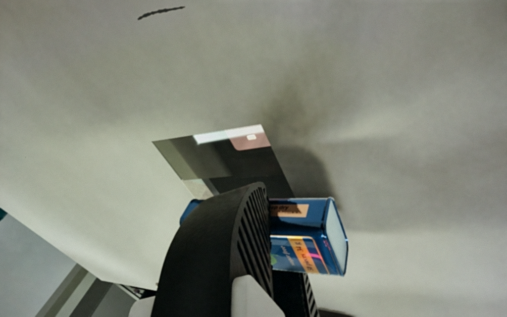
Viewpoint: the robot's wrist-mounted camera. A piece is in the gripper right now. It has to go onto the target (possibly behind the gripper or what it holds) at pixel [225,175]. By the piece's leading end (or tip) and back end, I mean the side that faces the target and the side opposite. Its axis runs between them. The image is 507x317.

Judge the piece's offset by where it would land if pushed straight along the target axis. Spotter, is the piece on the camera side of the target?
No

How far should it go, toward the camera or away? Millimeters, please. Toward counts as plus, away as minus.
+2 mm

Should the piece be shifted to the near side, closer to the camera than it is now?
Yes

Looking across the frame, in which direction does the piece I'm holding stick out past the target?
To the right.

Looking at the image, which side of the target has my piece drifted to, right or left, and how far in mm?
Right, 30 mm

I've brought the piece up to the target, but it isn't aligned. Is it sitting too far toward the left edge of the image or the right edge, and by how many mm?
The right edge, 30 mm
